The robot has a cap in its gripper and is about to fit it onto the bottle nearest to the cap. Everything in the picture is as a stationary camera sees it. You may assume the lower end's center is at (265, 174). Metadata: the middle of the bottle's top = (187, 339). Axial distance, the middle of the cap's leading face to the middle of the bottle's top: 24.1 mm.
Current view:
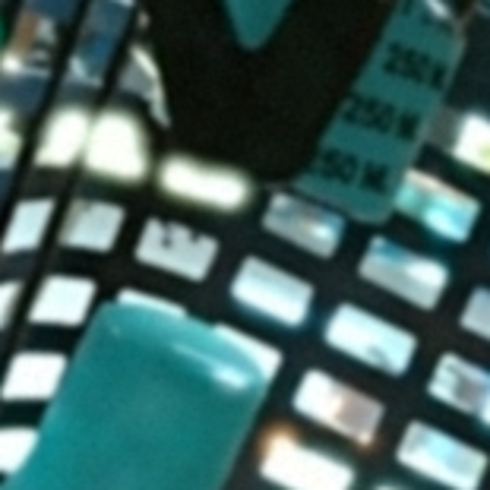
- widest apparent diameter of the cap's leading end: 259 px
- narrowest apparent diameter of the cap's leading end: 4 px
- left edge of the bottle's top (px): (101, 301)
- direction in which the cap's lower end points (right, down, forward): [-0.44, 0.90, -0.05]
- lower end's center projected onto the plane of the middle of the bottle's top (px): (186, 340)
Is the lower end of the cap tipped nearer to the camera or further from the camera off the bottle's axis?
nearer
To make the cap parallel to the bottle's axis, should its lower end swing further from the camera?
yes
